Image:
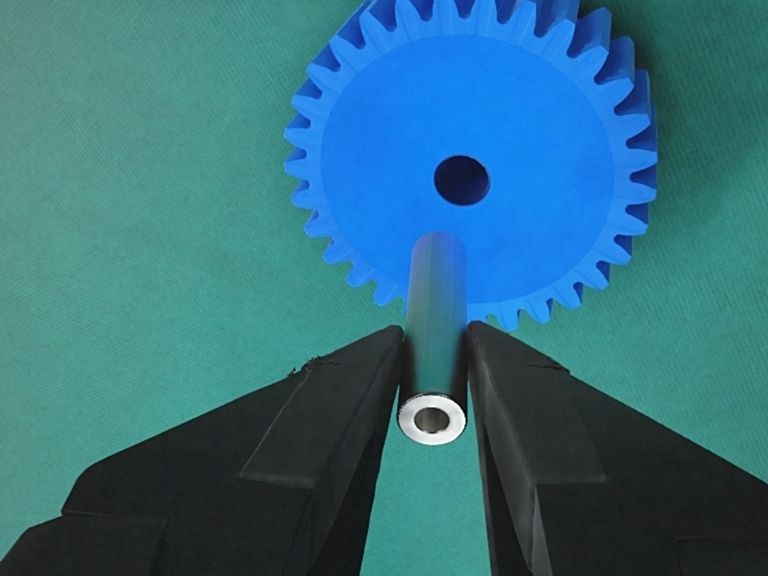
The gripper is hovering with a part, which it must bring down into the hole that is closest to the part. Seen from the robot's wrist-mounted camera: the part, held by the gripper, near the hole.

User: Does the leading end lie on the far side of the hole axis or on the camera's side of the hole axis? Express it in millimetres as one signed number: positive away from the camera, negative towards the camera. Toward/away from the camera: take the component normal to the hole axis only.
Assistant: -3
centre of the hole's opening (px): (461, 181)
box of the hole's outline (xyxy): [435, 156, 488, 204]
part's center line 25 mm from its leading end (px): (436, 321)
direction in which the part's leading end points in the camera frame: [0.08, -0.56, 0.82]
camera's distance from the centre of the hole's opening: 23.0 cm
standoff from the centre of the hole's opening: 42 mm
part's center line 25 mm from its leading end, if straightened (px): (416, 319)
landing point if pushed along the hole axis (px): (468, 170)
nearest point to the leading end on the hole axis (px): (431, 265)
